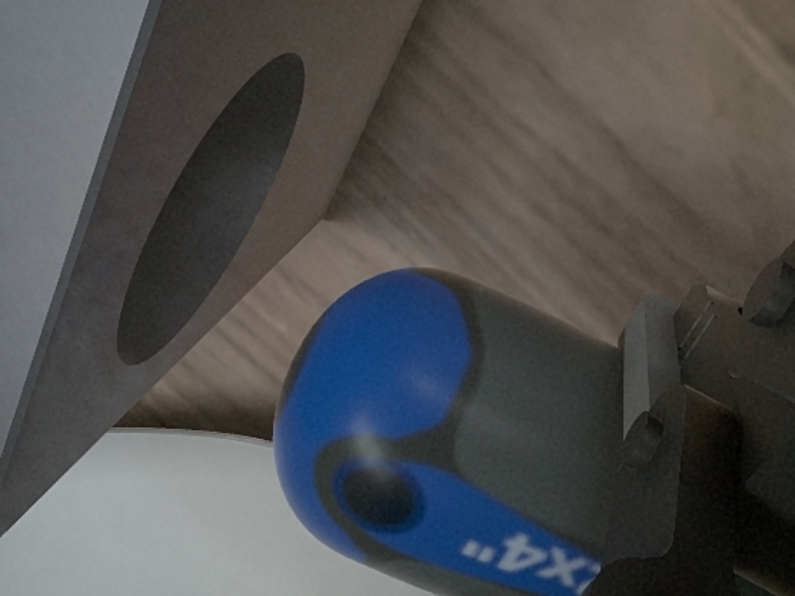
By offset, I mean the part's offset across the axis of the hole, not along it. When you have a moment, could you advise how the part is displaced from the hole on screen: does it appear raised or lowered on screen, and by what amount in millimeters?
Lowered, 12.3 mm

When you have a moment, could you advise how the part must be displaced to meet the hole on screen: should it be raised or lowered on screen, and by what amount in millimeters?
Raised, 12.3 mm

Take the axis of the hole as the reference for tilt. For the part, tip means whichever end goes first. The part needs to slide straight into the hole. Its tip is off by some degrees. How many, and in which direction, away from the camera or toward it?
5 degrees, toward the camera.

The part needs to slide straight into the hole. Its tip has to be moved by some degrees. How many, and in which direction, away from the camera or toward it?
5 degrees, away from the camera.

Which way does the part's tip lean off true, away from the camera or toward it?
Toward

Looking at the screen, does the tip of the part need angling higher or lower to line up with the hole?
Higher

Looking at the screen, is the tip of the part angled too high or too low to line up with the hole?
Too low
